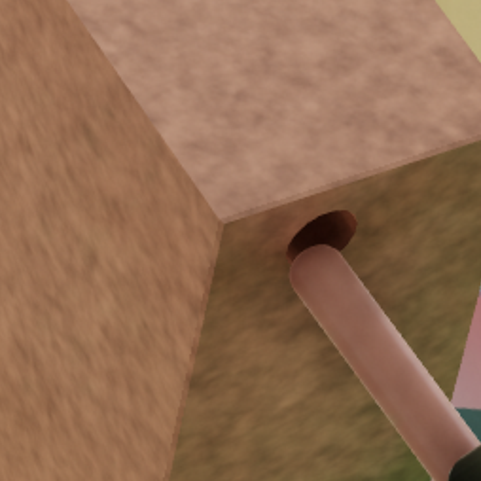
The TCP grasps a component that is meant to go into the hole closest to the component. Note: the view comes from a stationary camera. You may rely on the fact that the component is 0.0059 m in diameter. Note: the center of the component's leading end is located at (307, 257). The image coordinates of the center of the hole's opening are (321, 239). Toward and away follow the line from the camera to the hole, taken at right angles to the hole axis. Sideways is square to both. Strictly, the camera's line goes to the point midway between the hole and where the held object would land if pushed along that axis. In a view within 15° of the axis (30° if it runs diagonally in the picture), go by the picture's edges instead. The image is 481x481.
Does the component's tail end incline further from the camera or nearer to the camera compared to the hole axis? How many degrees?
Further, 1°
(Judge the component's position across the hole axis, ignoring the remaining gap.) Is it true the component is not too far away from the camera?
Yes
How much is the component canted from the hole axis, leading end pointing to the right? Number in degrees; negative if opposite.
-1
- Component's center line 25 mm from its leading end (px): (434, 430)
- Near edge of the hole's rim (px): (309, 221)
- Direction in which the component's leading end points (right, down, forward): [-0.50, -0.69, 0.52]
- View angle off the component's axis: 59°
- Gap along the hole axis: 1.5 mm
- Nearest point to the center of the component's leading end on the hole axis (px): (328, 249)
